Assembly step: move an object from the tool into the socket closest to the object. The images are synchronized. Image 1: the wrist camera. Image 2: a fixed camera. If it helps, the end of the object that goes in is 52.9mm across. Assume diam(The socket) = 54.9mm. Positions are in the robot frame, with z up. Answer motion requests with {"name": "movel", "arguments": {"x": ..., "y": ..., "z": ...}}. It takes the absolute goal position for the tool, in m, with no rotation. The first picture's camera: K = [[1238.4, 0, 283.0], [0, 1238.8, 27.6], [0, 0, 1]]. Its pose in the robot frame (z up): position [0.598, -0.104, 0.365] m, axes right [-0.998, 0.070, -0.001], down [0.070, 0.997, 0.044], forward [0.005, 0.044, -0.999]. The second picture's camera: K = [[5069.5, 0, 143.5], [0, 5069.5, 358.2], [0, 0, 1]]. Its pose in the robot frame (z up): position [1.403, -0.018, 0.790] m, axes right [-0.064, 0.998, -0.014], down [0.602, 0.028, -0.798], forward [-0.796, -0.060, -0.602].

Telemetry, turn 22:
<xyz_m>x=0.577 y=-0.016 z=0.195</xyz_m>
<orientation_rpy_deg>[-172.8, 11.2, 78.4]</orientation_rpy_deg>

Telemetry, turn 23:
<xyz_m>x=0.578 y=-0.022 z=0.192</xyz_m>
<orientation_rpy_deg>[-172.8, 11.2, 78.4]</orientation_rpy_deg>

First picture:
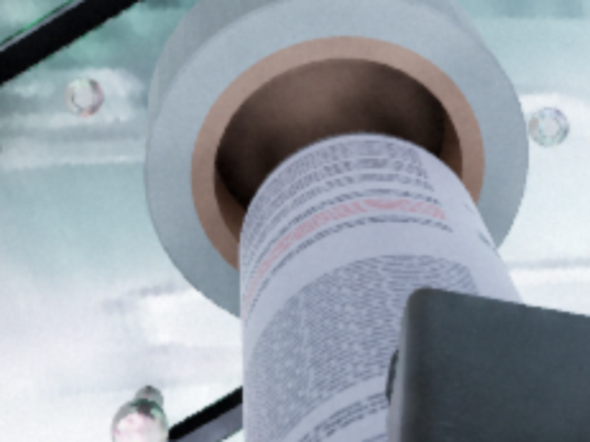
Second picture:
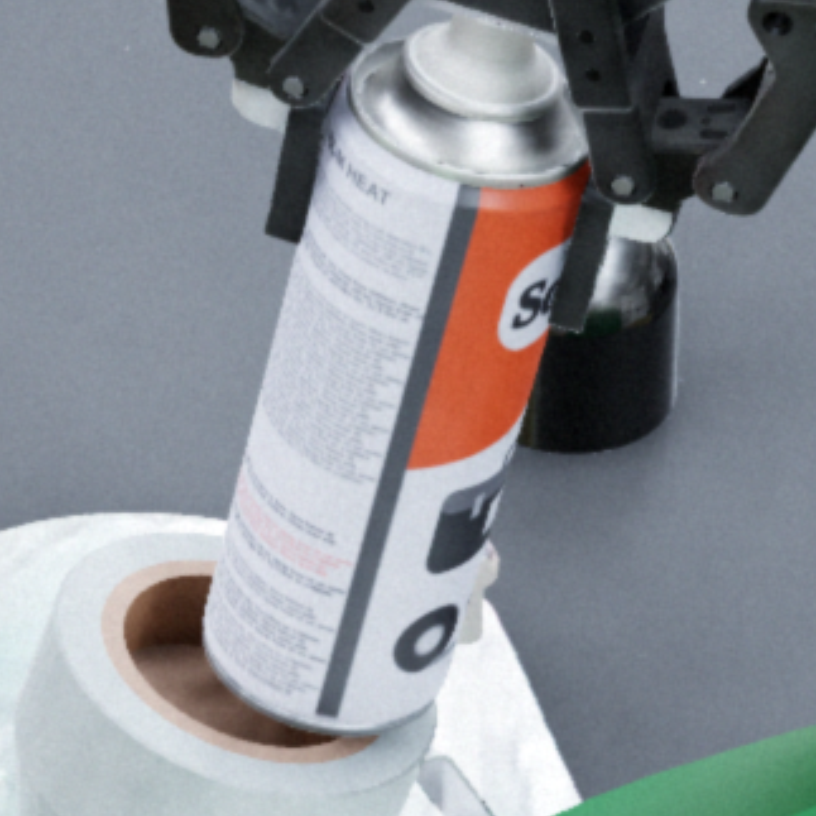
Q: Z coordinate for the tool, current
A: 0.192
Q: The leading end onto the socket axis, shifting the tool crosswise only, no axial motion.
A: {"name": "movel", "arguments": {"x": 0.581, "y": -0.037, "z": 0.197}}
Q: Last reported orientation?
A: [-172.8, 11.2, 78.4]
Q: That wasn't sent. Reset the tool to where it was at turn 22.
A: {"name": "movel", "arguments": {"x": 0.577, "y": -0.016, "z": 0.195}}
